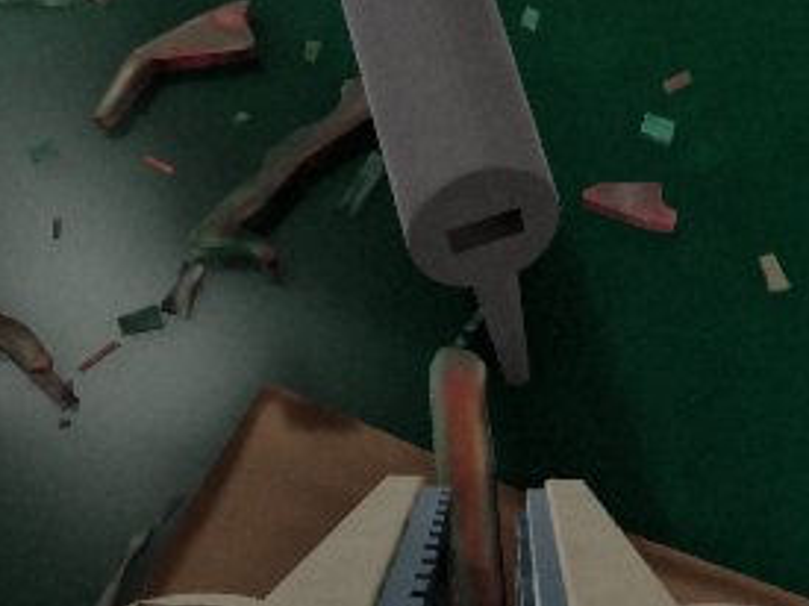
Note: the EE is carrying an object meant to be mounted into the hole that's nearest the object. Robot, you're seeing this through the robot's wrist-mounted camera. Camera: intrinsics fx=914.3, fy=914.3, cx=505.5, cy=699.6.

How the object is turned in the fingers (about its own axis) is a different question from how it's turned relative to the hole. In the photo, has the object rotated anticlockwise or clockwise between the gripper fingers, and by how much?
It has rotated 8° anticlockwise between the fingers.
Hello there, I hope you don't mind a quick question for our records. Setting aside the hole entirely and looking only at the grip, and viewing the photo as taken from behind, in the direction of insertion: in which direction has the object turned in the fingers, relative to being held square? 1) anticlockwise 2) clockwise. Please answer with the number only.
1
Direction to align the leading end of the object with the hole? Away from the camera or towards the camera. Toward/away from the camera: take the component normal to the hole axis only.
Towards
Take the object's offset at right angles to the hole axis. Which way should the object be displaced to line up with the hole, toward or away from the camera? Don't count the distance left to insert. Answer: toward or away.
toward
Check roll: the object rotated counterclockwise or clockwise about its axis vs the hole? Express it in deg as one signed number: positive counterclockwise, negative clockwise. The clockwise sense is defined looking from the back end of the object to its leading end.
+1
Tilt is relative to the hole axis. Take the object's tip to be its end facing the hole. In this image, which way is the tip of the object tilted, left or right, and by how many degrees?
Right, 9 degrees
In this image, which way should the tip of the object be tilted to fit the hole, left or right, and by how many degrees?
Left, 9 degrees
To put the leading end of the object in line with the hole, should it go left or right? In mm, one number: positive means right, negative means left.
+7.2
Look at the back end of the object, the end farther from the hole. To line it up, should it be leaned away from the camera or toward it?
Toward it
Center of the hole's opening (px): [484, 231]
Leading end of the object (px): [453, 348]
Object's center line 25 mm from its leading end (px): [475, 555]
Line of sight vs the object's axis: 66°
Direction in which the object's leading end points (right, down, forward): [-0.11, -0.99, 0.05]
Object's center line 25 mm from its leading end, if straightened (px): [505, 537]
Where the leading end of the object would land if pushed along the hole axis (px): [437, 289]
